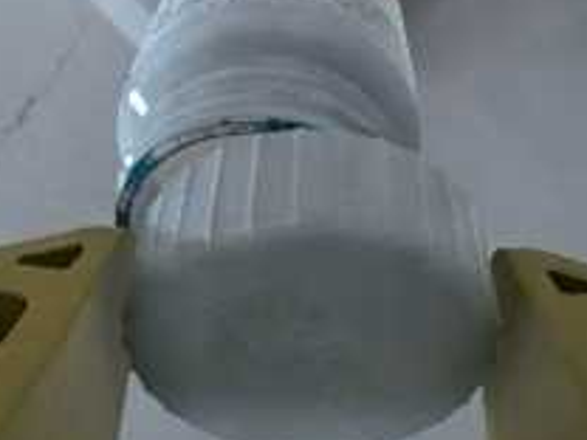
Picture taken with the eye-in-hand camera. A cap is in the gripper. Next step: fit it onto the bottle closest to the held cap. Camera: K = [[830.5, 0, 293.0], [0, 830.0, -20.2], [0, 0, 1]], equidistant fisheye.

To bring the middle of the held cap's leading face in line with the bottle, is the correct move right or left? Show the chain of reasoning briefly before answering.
Leading end at [312, 265], bottle at [258, 242]
Gap along the axis ≈ 1.0 mm
Pushed straight on, it lands at [312, 259]
Its miss has a component of 54.9 px right
Scale that way ≈ 8.26 px/mm
Offset = 54.9 / 8.26 = 6.6 mm
Answer: left
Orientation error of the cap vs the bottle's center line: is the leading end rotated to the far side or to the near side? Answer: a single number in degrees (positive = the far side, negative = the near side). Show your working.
If it were straight, the cap would be seen about 43° from end-on
It's seen about 45° from end-on
Its rear end leans 45 - 43 = 2° to the far side, so its leading end points to the near side
Answer: -2
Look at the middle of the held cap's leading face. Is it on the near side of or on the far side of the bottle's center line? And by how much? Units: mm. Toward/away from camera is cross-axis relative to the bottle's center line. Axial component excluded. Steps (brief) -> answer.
Leading end at [312, 265], bottle at [258, 242]
Gap along the axis ≈ 1.0 mm
Pushed straight on, it lands at [312, 259]
Its miss has a component of 13.3 px to the far side
Scale that way ≈ 6.04 px/mm
Offset = 13.3 / 6.04 = 2.2 mm
Answer: 2.2 mm to the far side
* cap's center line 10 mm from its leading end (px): [310, 326]
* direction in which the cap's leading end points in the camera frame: [0.03, -0.43, 0.90]
